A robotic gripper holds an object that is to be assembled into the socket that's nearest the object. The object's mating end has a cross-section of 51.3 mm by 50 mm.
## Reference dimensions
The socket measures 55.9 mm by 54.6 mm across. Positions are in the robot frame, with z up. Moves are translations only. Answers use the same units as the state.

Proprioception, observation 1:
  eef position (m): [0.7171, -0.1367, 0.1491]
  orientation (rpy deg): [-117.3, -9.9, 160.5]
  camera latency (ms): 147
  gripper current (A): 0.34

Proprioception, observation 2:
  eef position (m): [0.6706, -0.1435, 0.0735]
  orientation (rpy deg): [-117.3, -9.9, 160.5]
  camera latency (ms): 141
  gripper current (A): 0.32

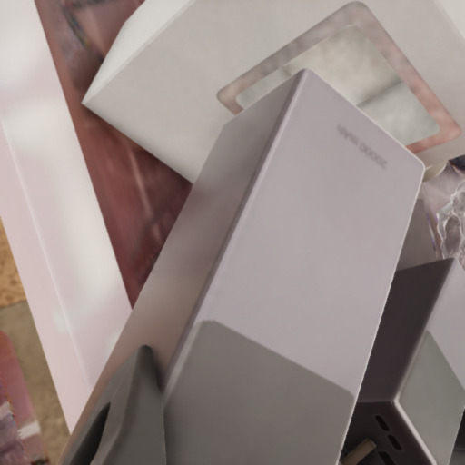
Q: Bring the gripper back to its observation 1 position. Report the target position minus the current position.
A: [0.0465, 0.0068, 0.0756]
